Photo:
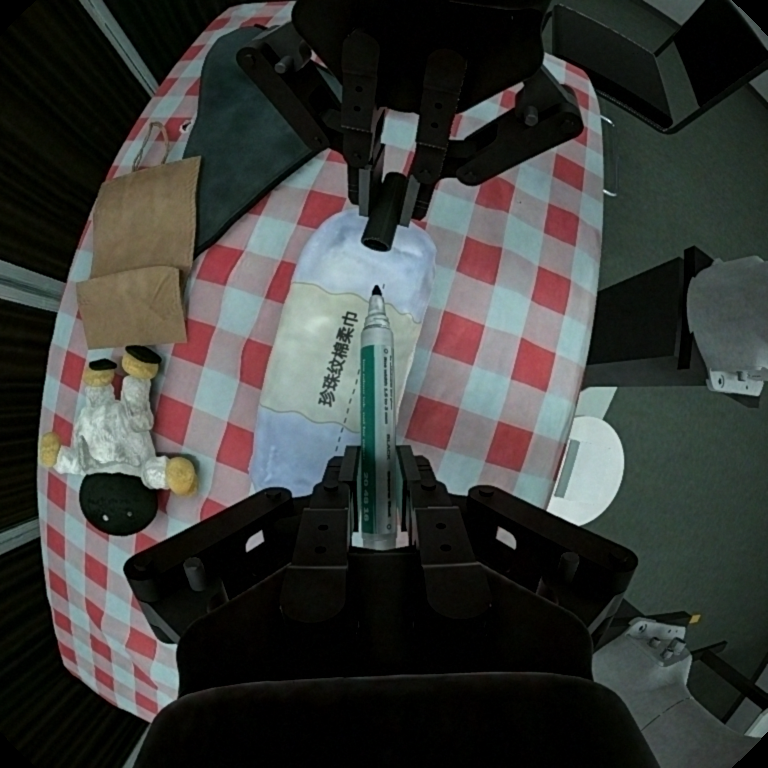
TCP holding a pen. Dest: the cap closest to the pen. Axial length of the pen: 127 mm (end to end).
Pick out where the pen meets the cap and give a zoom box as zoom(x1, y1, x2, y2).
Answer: zoom(320, 210, 440, 330)
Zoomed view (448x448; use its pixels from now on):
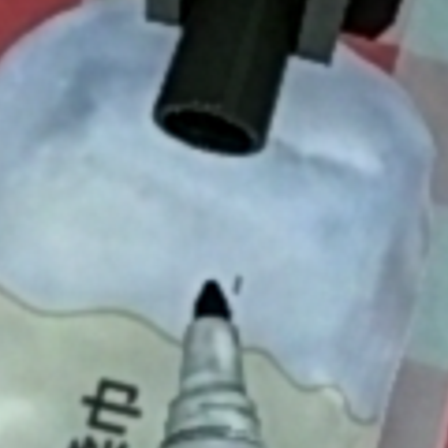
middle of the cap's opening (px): (208, 131)
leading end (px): (211, 281)
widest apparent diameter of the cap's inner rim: 93 px
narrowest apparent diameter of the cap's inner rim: 34 px
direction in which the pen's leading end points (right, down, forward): [-0.02, -0.97, 0.25]
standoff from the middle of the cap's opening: 19.5 mm
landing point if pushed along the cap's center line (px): (248, 154)
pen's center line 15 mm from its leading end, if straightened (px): (181, 384)

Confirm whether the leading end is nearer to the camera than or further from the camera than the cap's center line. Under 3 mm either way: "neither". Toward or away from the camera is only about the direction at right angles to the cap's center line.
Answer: further

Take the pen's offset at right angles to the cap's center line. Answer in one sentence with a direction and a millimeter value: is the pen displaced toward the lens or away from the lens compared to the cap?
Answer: It is displaced 4.1 mm away from the lens.

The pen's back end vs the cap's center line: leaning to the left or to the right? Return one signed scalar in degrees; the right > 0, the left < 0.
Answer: 14

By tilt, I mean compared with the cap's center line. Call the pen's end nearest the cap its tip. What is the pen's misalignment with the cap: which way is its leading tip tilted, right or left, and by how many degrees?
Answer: Left, 14 degrees

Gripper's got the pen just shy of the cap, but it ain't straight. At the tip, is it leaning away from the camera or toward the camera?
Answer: Away

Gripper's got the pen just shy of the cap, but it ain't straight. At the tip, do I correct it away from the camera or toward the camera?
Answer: Toward
